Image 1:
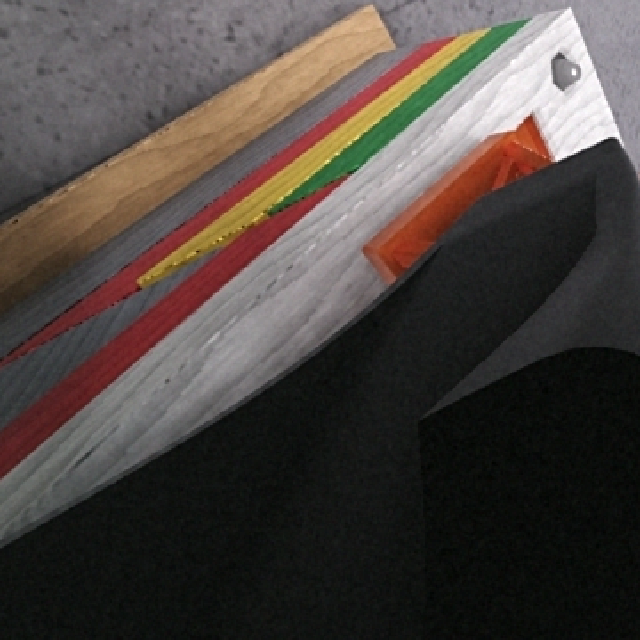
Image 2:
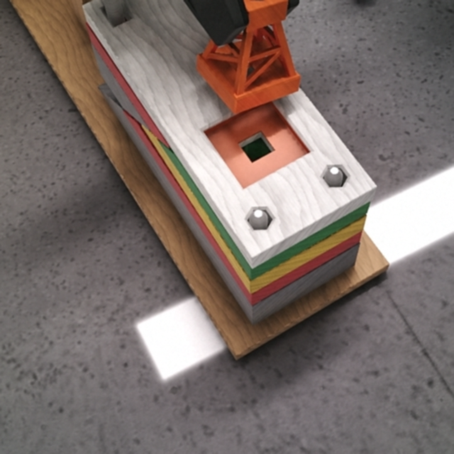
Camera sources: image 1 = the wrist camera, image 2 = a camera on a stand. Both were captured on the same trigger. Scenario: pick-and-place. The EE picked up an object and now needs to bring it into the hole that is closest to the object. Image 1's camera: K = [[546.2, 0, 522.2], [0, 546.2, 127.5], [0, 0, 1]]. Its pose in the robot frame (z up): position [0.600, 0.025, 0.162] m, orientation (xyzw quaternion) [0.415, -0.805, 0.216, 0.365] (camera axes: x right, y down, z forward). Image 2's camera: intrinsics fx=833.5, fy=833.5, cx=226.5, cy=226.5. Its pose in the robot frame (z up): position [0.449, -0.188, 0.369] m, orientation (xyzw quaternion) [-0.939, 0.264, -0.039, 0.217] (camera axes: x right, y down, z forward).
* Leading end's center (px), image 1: (479, 254)
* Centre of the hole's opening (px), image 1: (528, 210)
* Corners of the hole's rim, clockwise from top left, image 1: (536, 106), (586, 217), (519, 321), (449, 201)
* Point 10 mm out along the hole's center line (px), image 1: (566, 213)
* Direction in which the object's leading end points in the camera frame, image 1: [-0.57, 0.13, 0.81]
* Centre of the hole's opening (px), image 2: (256, 140)
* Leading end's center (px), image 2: (247, 81)
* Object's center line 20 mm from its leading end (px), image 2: (251, 40)
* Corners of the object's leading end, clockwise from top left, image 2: (195, 70), (258, 49), (299, 92), (234, 115)
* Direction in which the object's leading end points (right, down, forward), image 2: [-0.06, 0.64, 0.76]
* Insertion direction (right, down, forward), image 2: [0.04, 0.43, 0.90]
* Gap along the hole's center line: 7 mm
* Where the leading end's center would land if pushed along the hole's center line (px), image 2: (247, 91)
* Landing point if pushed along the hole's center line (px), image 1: (449, 250)

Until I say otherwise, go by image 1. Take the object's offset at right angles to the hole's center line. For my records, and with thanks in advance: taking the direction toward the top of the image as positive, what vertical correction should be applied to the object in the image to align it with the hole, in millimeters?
+9 mm

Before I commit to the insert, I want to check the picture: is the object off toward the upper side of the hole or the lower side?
It's off toward the lower side in the picture.

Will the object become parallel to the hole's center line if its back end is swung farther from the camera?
Yes

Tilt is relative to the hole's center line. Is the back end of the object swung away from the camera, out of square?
No

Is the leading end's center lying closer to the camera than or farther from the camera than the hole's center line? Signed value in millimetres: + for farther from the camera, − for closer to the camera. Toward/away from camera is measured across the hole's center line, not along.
-21

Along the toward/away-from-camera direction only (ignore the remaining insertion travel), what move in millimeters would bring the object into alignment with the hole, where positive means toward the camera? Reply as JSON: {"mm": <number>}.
{"mm": -21}

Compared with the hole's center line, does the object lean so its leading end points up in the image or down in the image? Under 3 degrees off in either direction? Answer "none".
none

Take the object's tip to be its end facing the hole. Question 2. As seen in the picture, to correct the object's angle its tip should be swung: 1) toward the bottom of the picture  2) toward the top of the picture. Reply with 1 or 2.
2

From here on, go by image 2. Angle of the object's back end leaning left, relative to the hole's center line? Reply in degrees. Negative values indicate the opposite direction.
-5.9

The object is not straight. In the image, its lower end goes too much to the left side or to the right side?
left
